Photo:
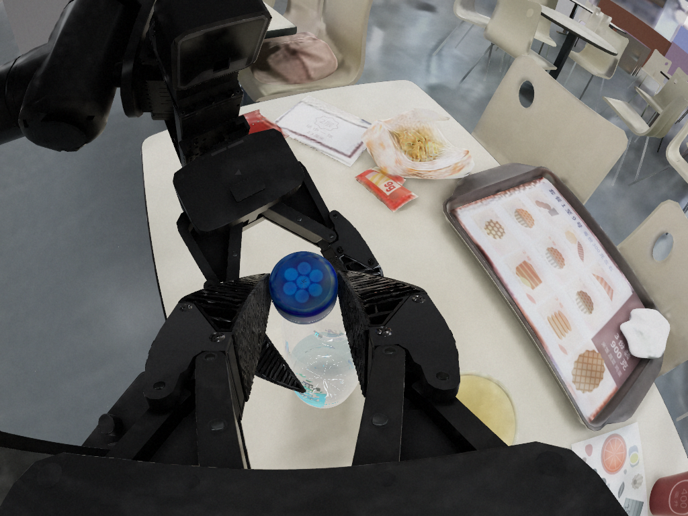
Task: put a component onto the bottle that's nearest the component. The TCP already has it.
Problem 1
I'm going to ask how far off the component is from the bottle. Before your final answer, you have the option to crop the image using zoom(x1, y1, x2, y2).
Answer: zoom(230, 190, 430, 390)
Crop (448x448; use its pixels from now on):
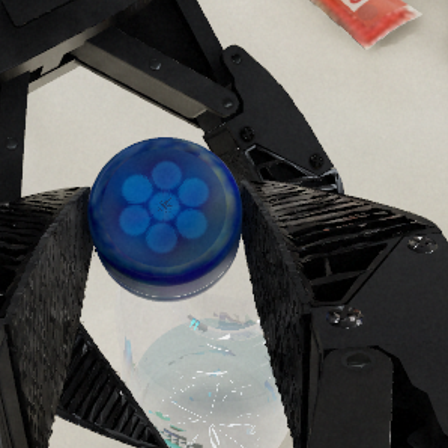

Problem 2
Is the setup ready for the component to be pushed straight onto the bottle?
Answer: No. Swing the component's tail end 9.5° away from the camera, pivoting on its bottom. Move the component 15 mm right. Then push it straight on.

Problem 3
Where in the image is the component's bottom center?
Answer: (167, 230)

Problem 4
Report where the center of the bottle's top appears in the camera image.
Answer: (232, 252)

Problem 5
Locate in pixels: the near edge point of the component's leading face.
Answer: (163, 302)

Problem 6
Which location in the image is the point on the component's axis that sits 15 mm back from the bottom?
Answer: (164, 208)

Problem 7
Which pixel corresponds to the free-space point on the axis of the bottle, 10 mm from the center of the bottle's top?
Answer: (235, 233)

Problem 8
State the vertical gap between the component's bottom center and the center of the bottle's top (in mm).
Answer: 11 mm

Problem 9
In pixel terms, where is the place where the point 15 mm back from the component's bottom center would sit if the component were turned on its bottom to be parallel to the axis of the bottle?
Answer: (165, 197)

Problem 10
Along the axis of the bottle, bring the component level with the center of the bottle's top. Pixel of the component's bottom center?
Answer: (168, 251)

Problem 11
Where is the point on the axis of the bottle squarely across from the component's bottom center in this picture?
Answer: (235, 231)
